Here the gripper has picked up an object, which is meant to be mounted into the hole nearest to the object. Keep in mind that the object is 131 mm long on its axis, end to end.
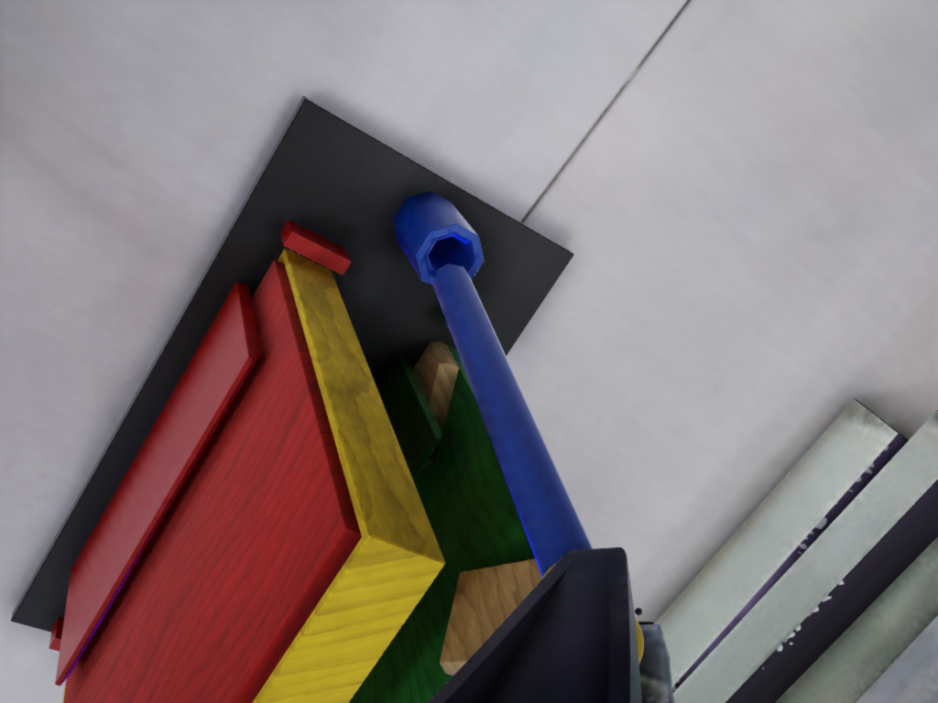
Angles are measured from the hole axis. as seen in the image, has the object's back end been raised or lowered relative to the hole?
it's been lowered.

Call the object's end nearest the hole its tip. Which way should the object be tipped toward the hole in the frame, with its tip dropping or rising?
dropping
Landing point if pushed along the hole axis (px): [436, 256]
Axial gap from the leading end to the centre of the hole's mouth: 14.5 mm
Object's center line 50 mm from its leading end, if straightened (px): [507, 363]

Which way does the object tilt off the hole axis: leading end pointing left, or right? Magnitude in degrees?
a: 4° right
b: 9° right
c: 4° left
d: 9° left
a

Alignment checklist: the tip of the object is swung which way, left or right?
right
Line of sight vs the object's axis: 28°
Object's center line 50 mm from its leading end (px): [491, 377]
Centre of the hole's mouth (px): [450, 258]

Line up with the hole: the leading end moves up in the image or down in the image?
Down

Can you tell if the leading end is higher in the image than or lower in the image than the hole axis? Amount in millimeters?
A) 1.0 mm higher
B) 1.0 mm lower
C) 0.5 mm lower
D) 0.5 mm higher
A
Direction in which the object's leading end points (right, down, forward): [-0.19, -0.49, 0.85]

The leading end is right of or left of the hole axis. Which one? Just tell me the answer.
Left

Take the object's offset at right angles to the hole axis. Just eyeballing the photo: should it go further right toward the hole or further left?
It should go further right.
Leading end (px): [449, 276]
